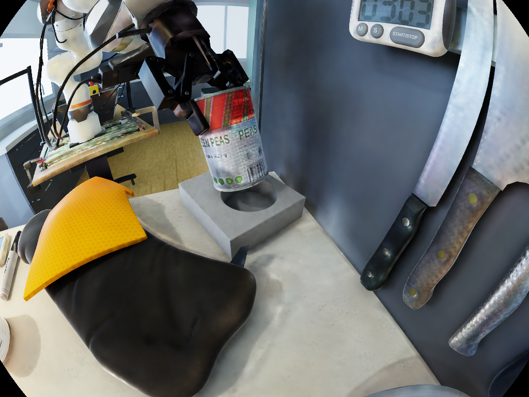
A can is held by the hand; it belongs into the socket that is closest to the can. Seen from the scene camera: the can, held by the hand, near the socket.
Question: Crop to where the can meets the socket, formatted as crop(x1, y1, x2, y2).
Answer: crop(120, 50, 330, 260)
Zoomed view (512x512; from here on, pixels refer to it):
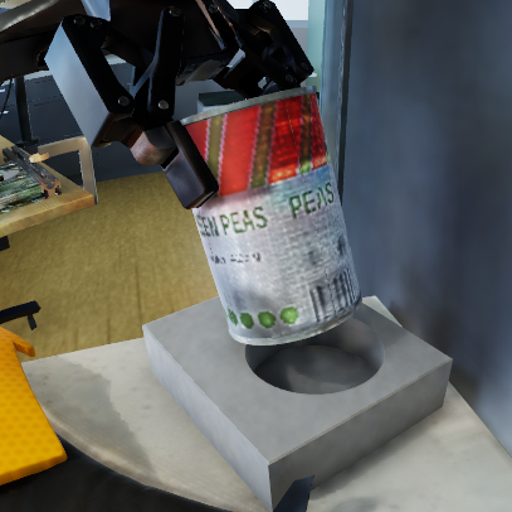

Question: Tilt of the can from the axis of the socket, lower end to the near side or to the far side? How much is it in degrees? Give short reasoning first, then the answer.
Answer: If it were straight, the can would be seen about 58° from end-on
It's seen about 68° from end-on
Its top leans 68 - 58 = 10° to the far side, so its lower end points to the near side
Answer: Near side, 10°

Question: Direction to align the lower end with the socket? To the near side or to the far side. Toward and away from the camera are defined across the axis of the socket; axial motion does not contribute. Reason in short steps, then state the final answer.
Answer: Lower end at [295, 311], socket at [314, 348]
Gap along the axis ≈ 15.5 mm
Pushed straight in, it lands at [295, 334]
Its miss has a component of 13.2 px to the far side
Scale that way ≈ 1.05 px/mm
Offset = 13.2 / 1.05 = 12.6 mm
Answer: Near side

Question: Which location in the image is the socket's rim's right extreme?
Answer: [384, 348]

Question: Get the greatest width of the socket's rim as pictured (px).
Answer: 140 px

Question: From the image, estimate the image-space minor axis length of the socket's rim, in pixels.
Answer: 83 px

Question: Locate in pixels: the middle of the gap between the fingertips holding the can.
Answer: [268, 190]

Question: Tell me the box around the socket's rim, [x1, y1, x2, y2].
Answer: [245, 311, 384, 394]

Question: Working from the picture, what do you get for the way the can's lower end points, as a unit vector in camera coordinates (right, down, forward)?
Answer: [0.20, 0.85, 0.48]
